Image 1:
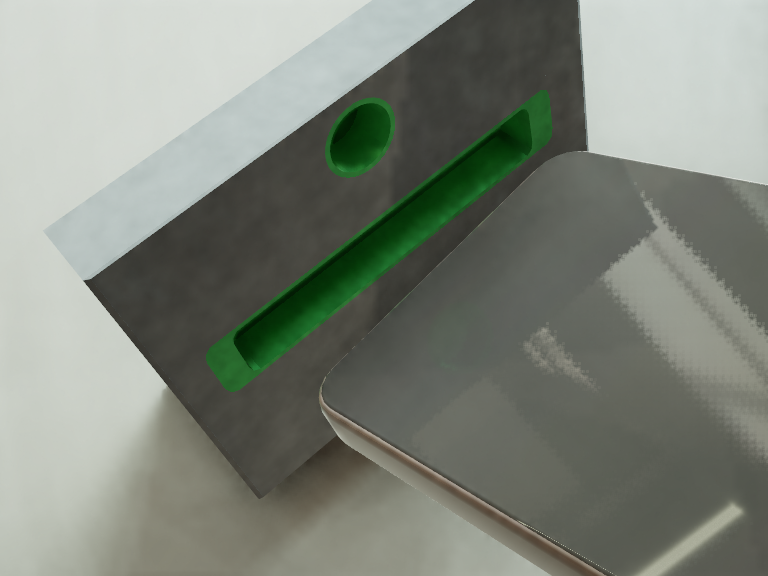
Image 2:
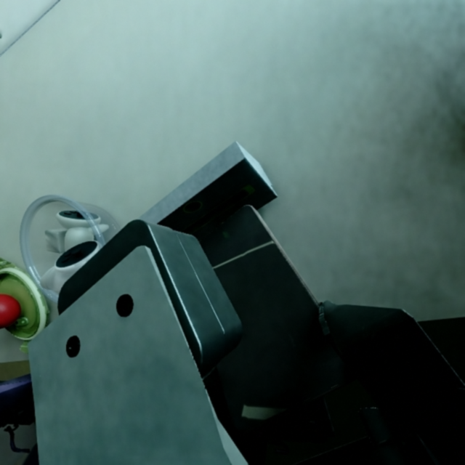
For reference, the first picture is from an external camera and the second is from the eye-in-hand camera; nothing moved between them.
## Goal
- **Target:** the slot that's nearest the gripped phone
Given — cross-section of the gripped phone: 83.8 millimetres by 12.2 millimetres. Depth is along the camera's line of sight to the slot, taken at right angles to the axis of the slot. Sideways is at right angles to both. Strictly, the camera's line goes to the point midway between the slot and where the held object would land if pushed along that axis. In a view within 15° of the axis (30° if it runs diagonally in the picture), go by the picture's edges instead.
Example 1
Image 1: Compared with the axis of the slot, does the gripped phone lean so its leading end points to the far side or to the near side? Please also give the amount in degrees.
13 deg to the far side
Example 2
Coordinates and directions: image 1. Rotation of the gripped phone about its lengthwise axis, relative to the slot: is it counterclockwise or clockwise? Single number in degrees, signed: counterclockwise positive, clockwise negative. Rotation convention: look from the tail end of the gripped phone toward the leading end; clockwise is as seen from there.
-1
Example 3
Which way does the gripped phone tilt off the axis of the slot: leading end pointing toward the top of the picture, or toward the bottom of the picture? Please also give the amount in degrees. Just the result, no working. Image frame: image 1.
13 deg down
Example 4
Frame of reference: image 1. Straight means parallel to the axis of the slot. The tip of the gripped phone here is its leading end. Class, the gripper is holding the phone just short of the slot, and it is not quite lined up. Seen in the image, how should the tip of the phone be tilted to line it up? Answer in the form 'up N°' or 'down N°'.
up 13°
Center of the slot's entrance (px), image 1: (393,236)
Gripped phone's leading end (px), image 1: (447,279)
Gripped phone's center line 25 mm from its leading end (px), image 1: (534,311)
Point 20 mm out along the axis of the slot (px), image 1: (451,283)
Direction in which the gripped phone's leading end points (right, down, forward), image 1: [-0.63, -0.26, 0.74]
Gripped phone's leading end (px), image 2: (218,230)
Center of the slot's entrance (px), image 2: (211,215)
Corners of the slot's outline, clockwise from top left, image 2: (176,235), (243,188), (249,194), (185,237)
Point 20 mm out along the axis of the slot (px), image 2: (218,231)
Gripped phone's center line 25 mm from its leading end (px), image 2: (226,249)
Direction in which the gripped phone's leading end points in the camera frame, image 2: [-0.35, -0.69, 0.63]
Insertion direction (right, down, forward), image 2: [-0.39, -0.85, 0.36]
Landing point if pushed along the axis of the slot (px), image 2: (211,215)
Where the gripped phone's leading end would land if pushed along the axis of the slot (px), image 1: (394,236)
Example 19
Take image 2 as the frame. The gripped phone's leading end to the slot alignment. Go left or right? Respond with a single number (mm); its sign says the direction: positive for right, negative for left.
-0.3
